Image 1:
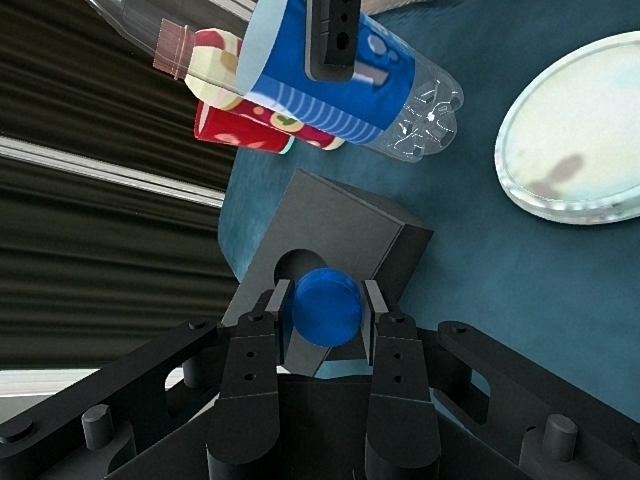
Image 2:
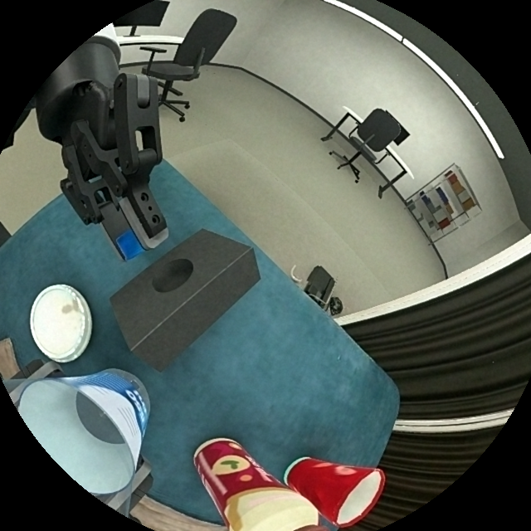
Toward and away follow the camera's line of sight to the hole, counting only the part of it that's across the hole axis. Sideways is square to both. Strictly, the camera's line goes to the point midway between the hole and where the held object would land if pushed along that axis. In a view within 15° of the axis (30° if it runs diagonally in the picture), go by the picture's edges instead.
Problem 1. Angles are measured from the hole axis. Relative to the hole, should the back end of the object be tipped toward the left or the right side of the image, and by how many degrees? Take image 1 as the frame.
Toward the left side, 15.8 degrees
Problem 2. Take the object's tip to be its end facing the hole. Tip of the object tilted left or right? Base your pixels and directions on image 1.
Left
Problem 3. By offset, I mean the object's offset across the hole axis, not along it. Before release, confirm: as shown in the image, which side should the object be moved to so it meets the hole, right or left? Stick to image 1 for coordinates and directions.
Left
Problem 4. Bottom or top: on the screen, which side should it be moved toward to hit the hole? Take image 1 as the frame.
top
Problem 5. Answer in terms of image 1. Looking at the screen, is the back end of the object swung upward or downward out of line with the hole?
downward
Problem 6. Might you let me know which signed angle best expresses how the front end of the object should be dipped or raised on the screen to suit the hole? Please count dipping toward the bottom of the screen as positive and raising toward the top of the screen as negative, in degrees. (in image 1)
+9.2°
